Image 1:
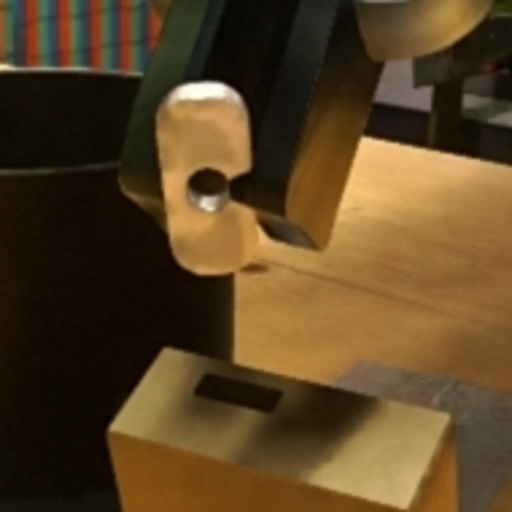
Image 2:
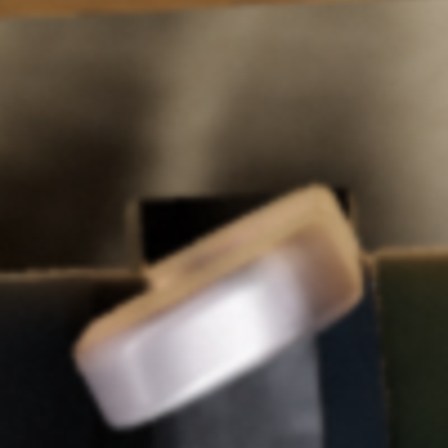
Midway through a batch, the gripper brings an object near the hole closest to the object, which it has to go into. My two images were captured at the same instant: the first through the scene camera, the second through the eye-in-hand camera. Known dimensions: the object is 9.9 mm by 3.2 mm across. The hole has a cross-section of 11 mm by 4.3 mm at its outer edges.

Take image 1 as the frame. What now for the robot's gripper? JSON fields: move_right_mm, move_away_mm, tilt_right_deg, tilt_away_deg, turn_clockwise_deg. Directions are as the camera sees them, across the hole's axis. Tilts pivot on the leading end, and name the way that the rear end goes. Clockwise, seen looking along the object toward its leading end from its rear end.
{"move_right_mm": 0.3, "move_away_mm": 0.2, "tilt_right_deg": -2, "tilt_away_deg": 0, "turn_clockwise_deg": 25}

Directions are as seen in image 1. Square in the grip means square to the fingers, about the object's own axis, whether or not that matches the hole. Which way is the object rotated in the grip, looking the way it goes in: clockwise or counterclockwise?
counterclockwise

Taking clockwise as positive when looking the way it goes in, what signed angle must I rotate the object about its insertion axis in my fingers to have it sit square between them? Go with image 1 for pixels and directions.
25°
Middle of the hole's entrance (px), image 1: [237, 392]
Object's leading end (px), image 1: [217, 267]
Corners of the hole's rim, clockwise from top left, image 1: [205, 371], [285, 391], [271, 414], [190, 394]
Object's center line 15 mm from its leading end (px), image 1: [206, 160]
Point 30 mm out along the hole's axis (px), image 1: [210, 198]
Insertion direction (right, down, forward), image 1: [0.15, 0.79, 0.59]
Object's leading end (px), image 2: [237, 264]
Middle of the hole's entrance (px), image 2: [240, 239]
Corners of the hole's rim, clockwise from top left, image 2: [123, 200], [353, 187], [358, 278], [128, 290]
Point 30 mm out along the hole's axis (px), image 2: [229, 295]
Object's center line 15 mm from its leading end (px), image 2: [222, 306]
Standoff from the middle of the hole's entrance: 20.2 mm
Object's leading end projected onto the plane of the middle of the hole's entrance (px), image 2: [244, 231]
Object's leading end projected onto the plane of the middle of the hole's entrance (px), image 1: [235, 394]
